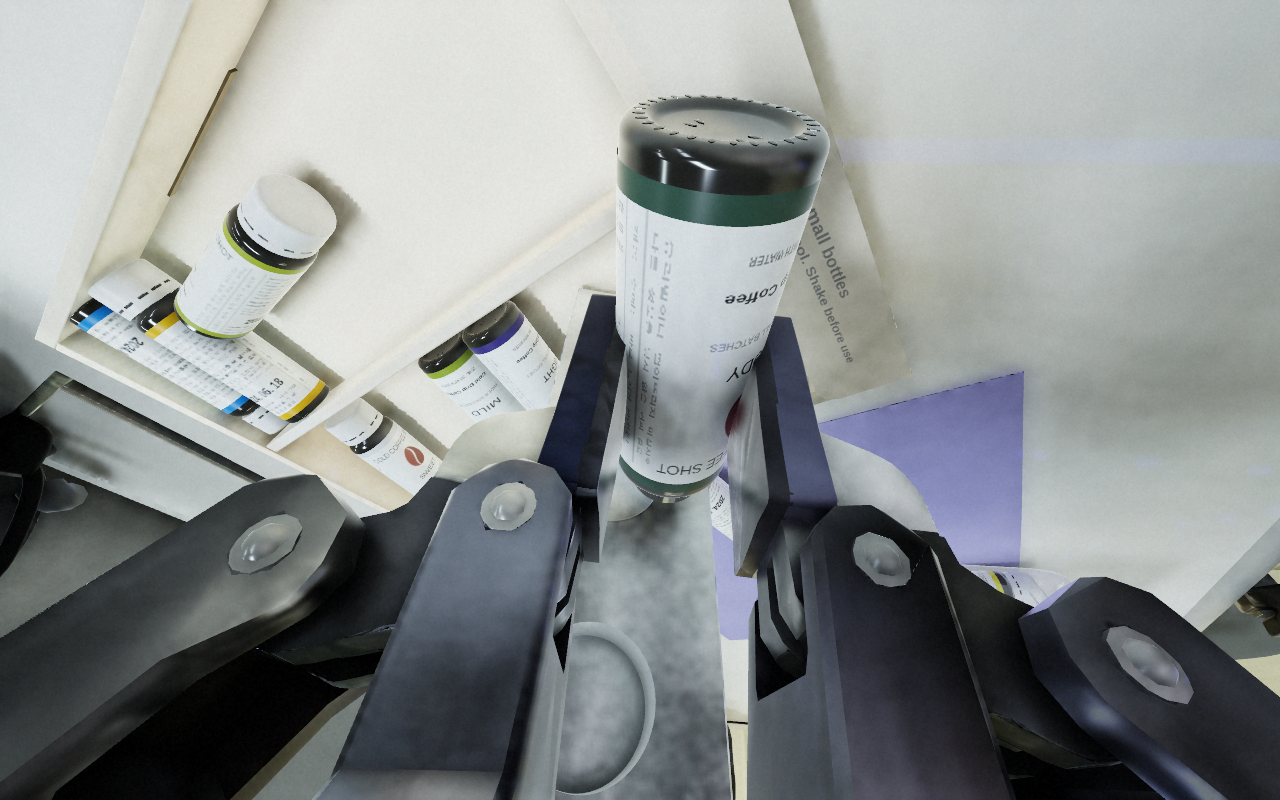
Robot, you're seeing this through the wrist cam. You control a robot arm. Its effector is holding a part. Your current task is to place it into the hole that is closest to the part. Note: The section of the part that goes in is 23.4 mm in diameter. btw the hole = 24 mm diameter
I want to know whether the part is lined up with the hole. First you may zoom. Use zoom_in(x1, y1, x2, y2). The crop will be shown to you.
zoom_in(420, 70, 970, 620)
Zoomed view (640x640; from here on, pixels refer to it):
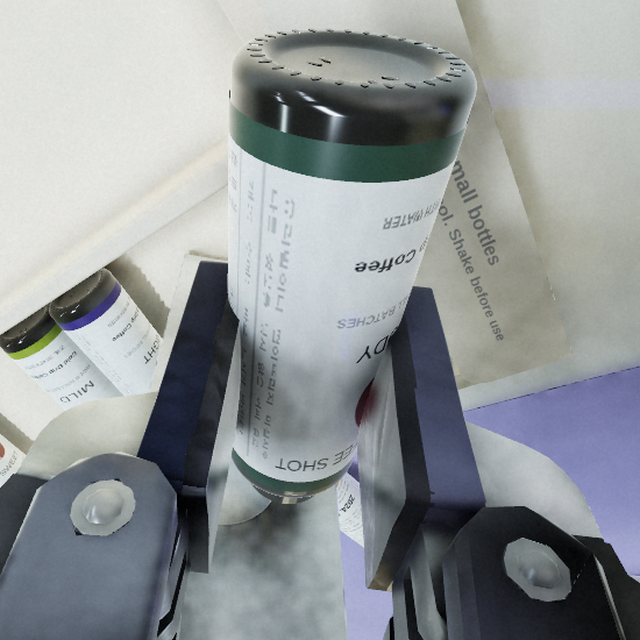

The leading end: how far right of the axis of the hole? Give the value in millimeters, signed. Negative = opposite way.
12.3

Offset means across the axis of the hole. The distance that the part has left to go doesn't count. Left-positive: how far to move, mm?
12.3 mm

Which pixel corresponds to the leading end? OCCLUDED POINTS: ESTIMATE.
(286, 467)

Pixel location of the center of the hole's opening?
(222, 471)

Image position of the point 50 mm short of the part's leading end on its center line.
(323, 244)

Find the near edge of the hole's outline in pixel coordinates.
(204, 521)

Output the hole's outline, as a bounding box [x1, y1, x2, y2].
[164, 425, 278, 524]

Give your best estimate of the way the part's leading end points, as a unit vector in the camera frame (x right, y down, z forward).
[-0.05, 0.68, 0.73]

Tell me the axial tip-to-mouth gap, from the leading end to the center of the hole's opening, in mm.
7.1 mm

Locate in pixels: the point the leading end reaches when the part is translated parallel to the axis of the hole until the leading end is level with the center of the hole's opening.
(279, 486)

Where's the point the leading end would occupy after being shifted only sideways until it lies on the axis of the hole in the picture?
(226, 452)
